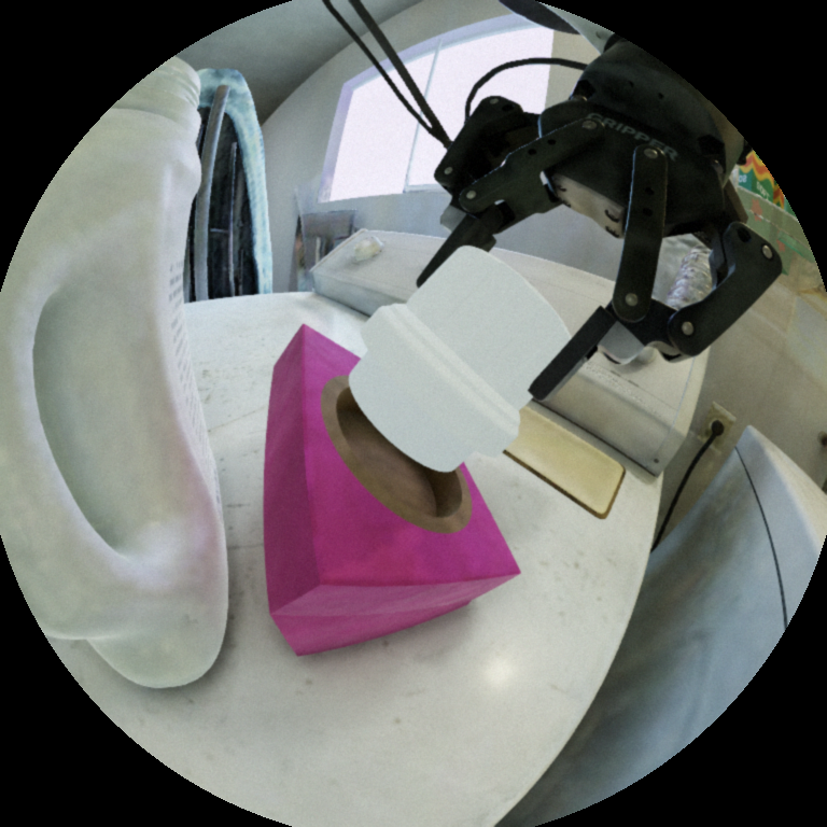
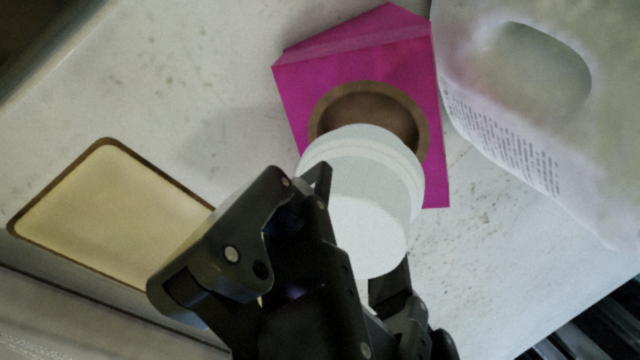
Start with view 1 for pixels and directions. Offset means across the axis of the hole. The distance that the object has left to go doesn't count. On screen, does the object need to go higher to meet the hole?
No
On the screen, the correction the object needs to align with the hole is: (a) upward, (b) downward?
(b) downward
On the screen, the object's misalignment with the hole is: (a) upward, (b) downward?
(a) upward
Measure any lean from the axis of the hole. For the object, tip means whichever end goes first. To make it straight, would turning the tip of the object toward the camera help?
No
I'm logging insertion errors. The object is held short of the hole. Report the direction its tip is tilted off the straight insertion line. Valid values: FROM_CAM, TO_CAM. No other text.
TO_CAM
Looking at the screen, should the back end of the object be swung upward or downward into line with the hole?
downward
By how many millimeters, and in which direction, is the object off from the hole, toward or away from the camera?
15.1 mm away from the camera
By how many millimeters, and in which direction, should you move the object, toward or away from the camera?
15.1 mm toward the camera
